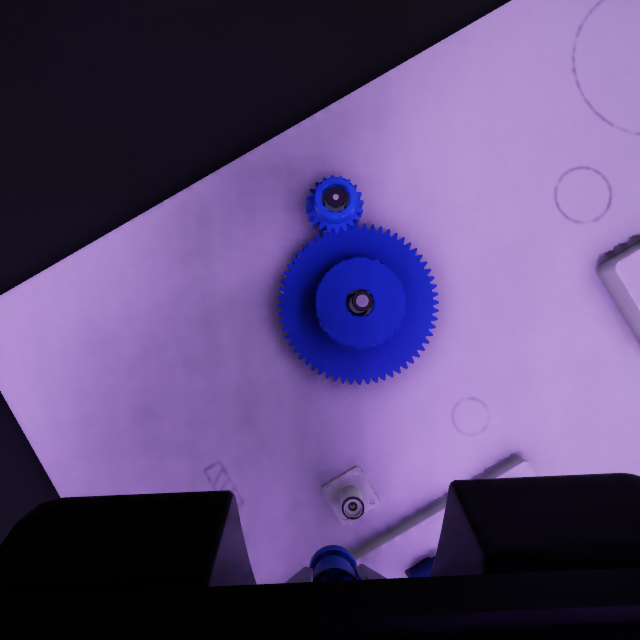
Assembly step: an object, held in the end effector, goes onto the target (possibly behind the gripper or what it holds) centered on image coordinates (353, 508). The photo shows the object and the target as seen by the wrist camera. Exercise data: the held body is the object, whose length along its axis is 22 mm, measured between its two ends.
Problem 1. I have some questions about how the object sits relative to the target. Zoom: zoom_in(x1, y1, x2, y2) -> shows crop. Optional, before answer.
zoom_in(230, 450, 410, 630)
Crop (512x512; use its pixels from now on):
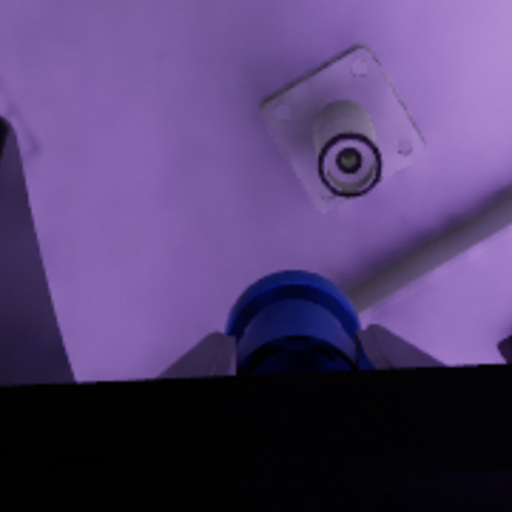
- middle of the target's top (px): (350, 166)
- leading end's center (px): (293, 337)
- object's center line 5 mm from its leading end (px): (294, 359)
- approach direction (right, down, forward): [0.00, 0.03, 1.00]
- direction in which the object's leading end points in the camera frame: [0.00, 0.03, 1.00]
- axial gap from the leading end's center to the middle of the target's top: 33.4 mm
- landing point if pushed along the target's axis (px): (287, 221)
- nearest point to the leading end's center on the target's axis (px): (369, 271)

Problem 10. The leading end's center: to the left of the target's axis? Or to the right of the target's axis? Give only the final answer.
left

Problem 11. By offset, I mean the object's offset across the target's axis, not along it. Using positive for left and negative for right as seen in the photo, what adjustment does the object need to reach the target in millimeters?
-8.9 mm

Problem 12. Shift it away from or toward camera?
Toward

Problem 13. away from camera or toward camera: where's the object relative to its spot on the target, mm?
away from camera, 6.1 mm
